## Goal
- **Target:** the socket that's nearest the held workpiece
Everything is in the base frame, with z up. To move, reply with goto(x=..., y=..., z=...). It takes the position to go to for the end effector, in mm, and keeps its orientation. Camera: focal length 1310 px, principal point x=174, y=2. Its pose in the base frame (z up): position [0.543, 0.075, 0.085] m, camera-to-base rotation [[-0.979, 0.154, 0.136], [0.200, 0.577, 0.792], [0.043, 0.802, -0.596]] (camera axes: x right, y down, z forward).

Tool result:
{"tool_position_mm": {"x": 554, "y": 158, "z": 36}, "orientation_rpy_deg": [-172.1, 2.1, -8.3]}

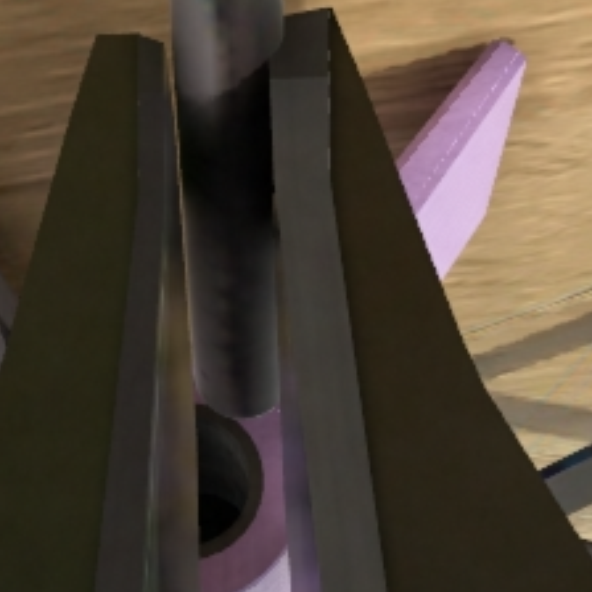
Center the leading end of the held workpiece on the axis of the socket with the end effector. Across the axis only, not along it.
goto(x=560, y=157, z=40)
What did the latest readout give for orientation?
[-172.1, 2.1, -8.3]
